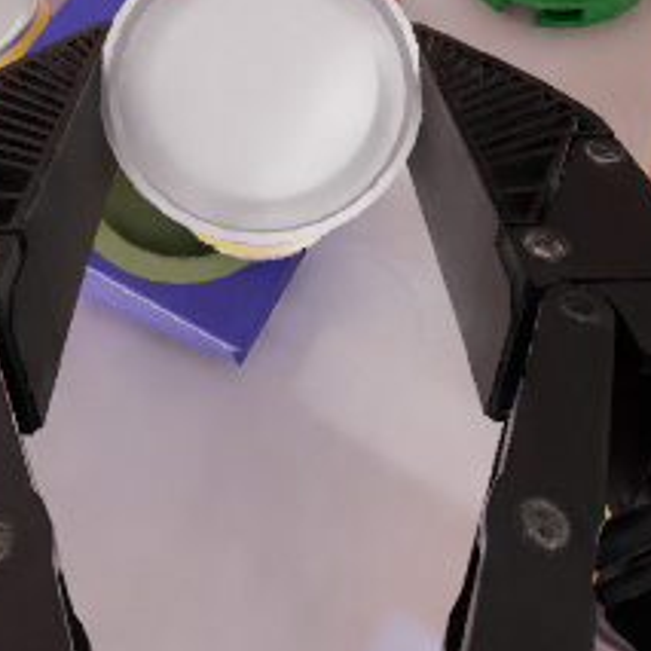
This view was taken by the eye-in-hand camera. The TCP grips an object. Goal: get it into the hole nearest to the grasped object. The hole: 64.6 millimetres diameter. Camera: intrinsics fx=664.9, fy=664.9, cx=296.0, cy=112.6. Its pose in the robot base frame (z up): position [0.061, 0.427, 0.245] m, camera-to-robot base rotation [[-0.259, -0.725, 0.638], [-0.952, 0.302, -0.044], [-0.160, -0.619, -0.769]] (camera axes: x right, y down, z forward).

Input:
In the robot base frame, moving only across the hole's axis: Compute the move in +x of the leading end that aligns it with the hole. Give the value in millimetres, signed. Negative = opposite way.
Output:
6
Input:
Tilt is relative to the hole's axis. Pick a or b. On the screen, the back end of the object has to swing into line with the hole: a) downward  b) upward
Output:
b
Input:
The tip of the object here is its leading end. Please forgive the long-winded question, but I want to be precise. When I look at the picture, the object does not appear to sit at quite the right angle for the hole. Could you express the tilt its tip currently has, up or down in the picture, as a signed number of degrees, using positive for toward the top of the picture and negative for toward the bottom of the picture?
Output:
+3°
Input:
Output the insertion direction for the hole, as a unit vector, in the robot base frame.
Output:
[0.44, 0.25, -0.86]
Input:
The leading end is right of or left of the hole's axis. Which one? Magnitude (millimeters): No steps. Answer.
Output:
Right, 24 mm
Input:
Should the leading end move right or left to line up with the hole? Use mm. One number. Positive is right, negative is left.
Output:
-24
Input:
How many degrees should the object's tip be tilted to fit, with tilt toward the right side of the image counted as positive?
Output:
-9°
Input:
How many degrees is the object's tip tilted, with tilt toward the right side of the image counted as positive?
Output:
9°
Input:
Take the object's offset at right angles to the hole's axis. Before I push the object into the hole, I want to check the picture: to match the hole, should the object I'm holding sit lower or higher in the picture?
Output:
higher
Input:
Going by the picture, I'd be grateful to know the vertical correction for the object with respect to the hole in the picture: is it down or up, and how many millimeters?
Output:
Up, 3 mm
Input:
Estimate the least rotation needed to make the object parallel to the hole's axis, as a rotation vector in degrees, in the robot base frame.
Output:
[9, 0, 4]
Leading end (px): (261, 164)
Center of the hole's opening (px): (186, 157)
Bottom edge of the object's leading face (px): (259, 260)
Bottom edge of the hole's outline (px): (180, 258)
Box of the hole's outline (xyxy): [82, 64, 282, 257]
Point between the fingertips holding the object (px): (262, 66)
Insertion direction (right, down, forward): [-0.22, 0.30, 0.93]
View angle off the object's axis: 10°
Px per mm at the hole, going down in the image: 3.0
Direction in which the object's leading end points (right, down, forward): [-0.05, 0.25, 0.97]
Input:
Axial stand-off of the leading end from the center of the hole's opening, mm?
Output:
Hard to tell when looking along the axis: about 0 to 16 mm. A look from the side would settle it.
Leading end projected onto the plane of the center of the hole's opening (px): (258, 168)
